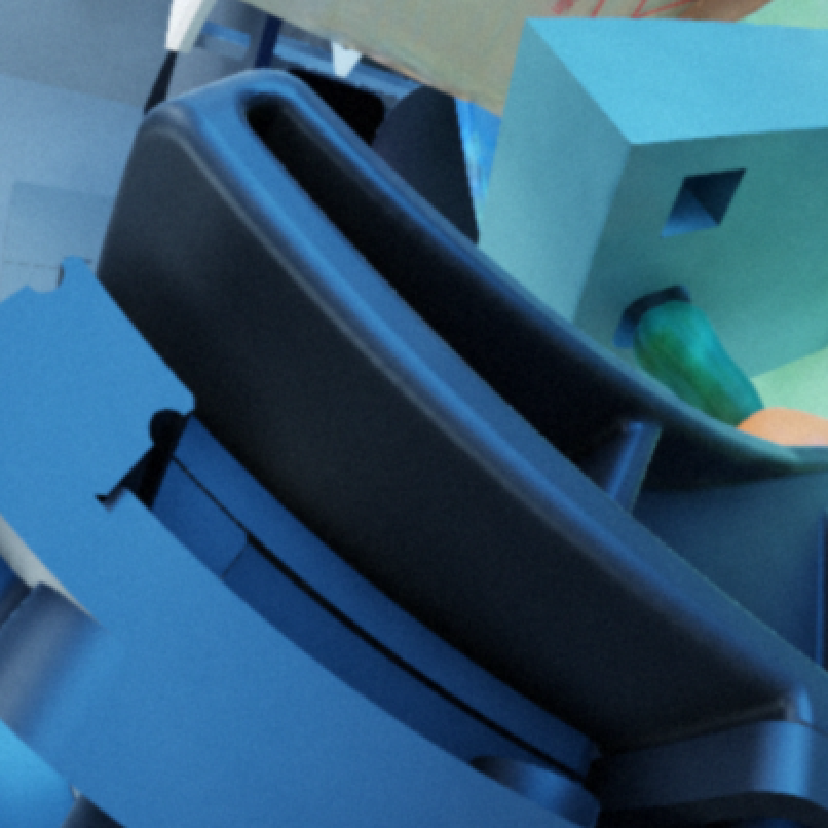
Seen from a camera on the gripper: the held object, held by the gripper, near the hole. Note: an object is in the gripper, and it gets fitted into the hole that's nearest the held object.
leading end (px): [652, 316]
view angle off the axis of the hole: 63°
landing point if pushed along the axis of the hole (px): [644, 305]
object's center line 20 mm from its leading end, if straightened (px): [705, 388]
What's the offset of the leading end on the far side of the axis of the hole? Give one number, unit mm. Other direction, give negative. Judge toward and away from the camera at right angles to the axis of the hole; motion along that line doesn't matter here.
-6.7
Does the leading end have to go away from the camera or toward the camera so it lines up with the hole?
away
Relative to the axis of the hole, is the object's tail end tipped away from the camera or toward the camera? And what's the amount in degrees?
away, 6°
